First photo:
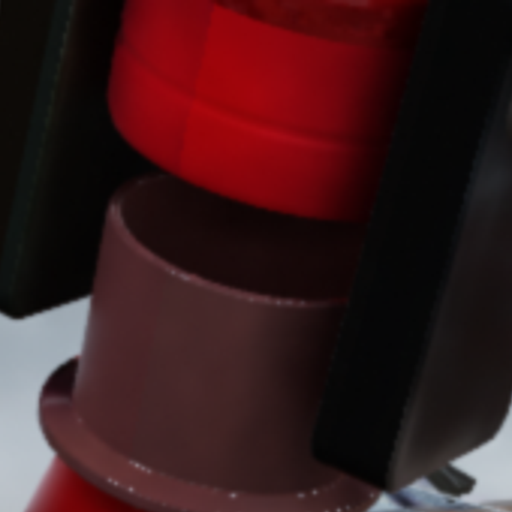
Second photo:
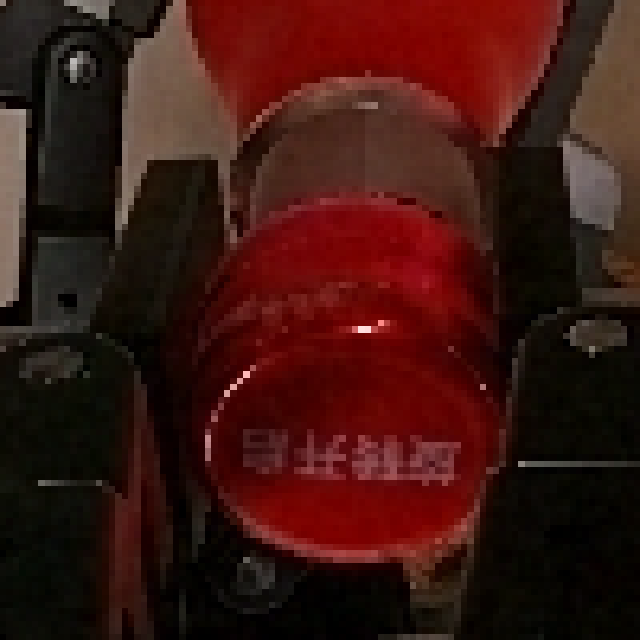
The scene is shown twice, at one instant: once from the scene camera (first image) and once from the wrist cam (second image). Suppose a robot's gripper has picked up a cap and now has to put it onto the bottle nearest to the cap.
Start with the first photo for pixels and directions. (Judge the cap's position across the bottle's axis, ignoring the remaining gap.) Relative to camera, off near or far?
Far
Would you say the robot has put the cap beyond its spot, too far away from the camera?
Yes
